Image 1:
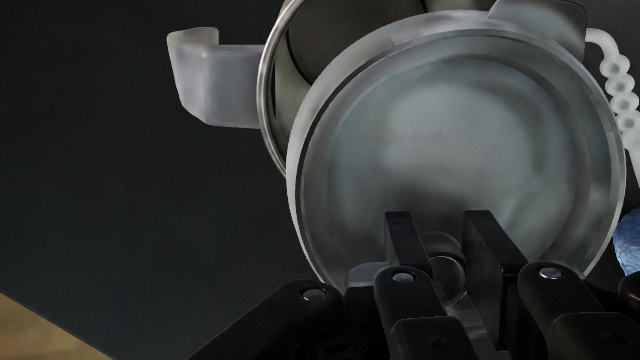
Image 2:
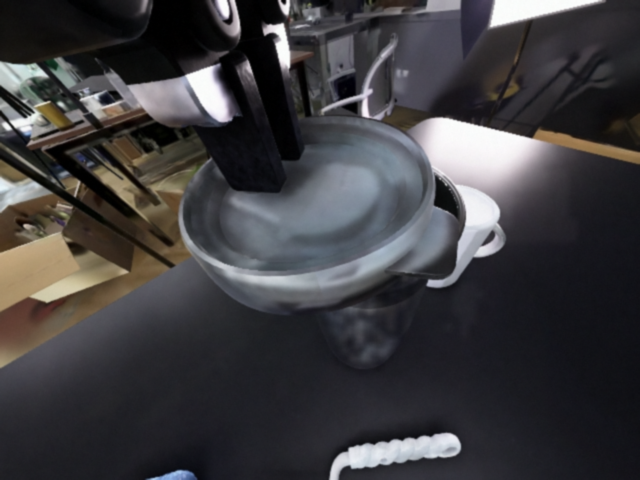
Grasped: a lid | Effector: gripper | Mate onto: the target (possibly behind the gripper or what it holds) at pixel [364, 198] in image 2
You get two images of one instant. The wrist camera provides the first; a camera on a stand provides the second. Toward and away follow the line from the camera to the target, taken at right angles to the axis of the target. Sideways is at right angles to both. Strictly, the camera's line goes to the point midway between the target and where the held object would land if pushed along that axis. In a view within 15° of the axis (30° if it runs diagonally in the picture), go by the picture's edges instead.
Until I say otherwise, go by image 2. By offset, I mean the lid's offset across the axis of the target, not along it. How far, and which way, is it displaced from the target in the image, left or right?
24.4 mm left
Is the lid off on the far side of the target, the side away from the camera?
No
